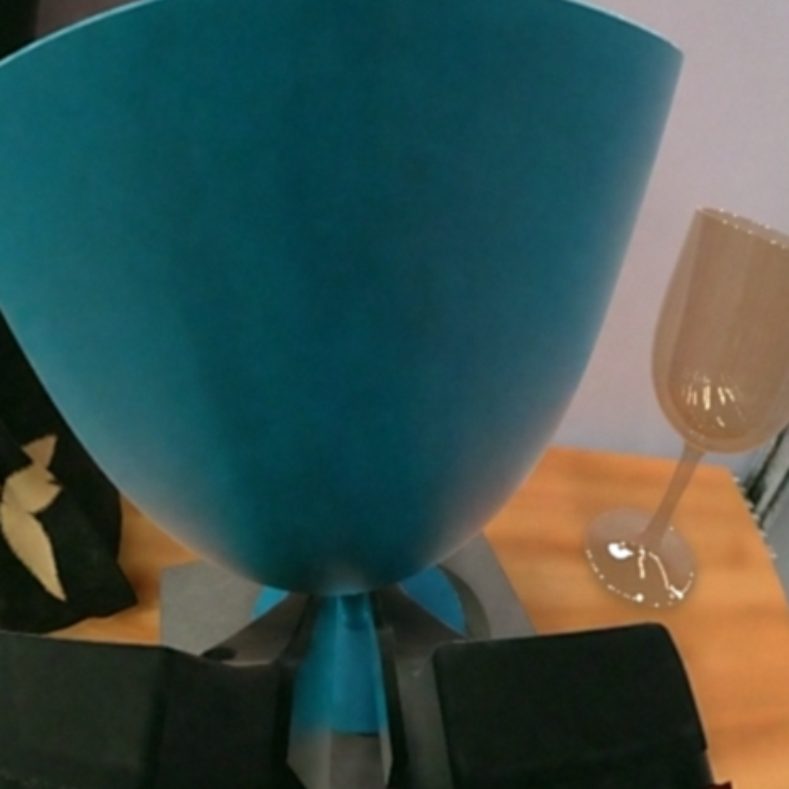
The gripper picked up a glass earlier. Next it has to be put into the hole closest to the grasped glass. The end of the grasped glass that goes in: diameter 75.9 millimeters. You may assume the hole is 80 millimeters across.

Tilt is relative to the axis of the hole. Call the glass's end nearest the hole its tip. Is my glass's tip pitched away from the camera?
Yes.
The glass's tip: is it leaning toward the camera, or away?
away
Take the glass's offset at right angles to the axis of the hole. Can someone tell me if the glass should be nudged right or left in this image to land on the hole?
It should be nudged right.
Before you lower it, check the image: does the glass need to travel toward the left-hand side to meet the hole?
No
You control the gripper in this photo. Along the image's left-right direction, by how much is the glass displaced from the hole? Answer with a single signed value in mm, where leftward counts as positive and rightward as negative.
+9.1 mm
